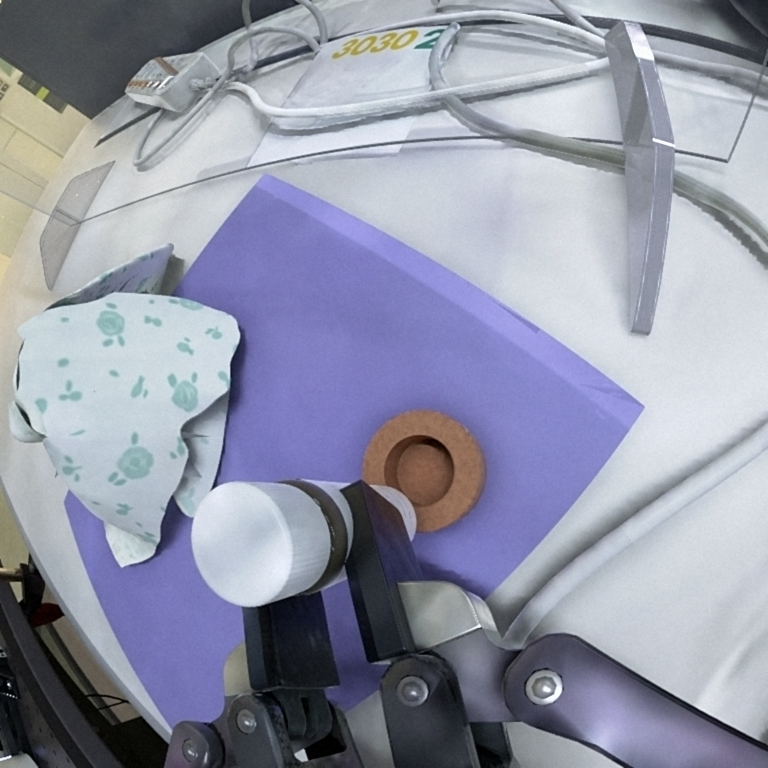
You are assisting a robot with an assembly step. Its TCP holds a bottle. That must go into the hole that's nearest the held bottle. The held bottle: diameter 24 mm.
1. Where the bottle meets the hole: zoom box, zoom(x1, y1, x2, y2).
zoom(110, 380, 480, 750)
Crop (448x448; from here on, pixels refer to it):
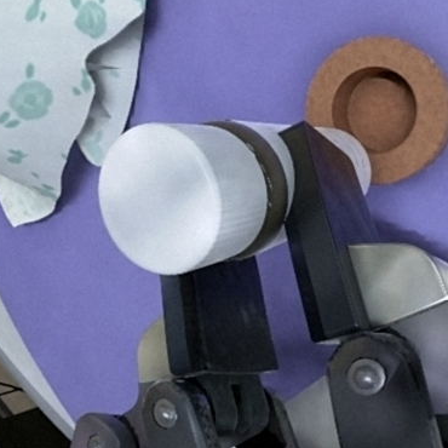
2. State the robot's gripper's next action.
Tilt the bottle's tail end 4° to the far side, pivoting on its leading end. Shift the bottle 16.1 mm toward the top of the picture and 11.3 mm to the near side. Then slide it straight in.
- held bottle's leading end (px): [331, 171]
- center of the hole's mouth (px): [373, 110]
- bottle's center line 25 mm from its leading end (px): [296, 178]
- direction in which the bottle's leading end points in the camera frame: [0.31, 0.26, 0.92]
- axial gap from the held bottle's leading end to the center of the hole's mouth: 7.1 mm
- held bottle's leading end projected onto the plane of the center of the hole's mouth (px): [340, 169]
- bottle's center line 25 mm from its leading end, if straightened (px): [289, 179]
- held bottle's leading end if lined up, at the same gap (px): [365, 109]
